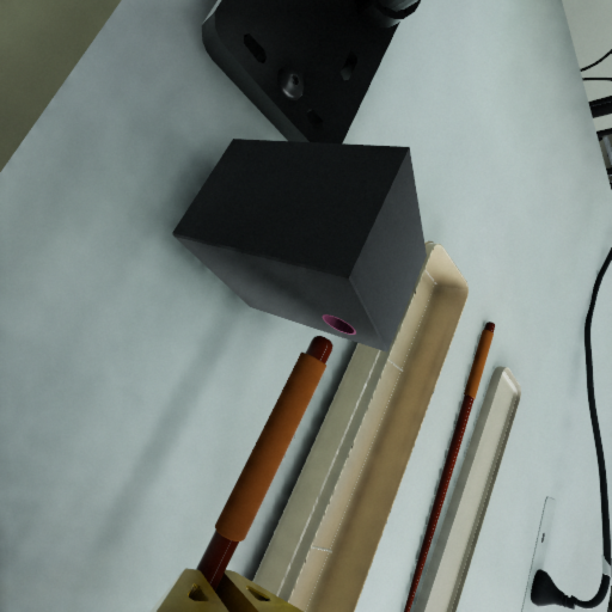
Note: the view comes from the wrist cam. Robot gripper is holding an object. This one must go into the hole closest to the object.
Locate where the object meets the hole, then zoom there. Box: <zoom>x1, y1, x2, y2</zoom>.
<zoom>220, 260, 430, 470</zoom>
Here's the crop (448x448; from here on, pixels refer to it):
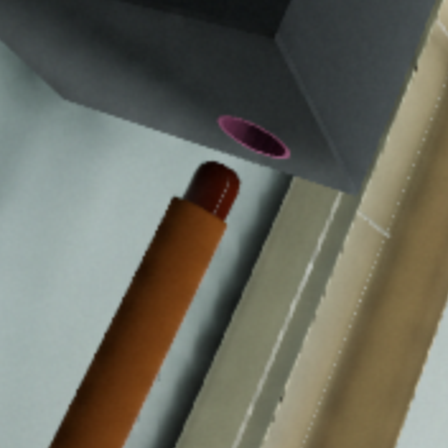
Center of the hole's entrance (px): [253, 137]
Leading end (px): [224, 166]
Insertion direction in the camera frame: [0.42, -0.86, 0.28]
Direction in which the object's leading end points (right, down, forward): [0.45, -0.85, 0.27]
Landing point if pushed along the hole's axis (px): [242, 127]
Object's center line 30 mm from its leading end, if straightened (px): [134, 362]
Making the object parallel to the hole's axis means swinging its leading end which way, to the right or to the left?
Left
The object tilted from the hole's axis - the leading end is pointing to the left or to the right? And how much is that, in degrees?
Right, 2 degrees
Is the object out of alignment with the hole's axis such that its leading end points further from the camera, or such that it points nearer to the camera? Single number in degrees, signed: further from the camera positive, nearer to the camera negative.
-1
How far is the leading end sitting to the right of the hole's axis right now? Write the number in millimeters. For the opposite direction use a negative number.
-2.2
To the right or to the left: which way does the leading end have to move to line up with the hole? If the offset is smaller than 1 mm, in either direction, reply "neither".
Right
